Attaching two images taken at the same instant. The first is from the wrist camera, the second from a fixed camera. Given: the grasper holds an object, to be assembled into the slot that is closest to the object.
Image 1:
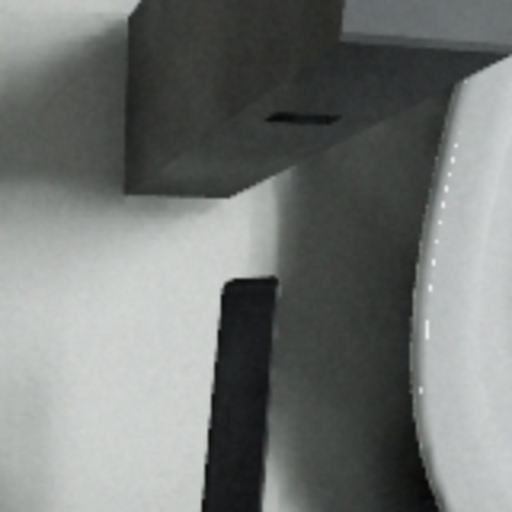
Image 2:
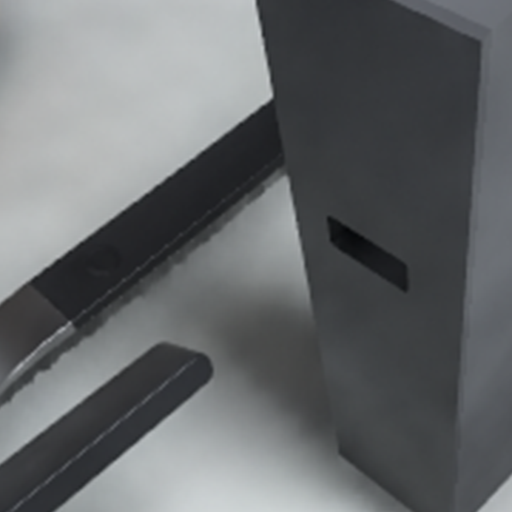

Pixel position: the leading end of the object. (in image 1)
(252, 277)

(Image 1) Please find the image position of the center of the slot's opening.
(302, 119)

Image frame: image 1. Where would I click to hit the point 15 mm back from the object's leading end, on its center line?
(242, 390)

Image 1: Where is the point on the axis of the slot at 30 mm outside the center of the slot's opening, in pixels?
(276, 365)

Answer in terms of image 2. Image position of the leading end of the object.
(193, 352)

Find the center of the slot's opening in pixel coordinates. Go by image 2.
(367, 253)

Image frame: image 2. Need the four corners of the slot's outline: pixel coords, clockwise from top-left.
(326, 213), (407, 264), (408, 294), (330, 244)

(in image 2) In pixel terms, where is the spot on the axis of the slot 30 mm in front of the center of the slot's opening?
(137, 464)

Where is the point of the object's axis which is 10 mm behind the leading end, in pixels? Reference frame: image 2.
(111, 418)

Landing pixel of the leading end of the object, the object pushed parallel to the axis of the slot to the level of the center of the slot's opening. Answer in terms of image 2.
(328, 232)

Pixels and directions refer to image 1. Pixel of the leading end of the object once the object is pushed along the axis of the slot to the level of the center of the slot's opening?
(266, 118)

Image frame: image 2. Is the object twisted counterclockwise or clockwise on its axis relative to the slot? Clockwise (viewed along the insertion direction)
counterclockwise

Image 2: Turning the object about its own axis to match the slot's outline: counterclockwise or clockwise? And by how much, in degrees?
30 degrees clockwise

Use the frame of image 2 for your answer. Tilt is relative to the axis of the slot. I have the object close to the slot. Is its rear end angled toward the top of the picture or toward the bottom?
Top

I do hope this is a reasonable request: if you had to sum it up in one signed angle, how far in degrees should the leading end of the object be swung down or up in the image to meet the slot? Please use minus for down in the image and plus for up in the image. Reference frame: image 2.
+3°

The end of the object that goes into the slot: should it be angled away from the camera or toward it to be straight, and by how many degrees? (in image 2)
Toward the camera, 2°

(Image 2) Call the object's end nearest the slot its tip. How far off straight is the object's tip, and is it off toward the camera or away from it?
2°, away from the camera

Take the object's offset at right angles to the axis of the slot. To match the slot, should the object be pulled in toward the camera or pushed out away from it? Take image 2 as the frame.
Pulled in

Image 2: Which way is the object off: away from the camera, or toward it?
away
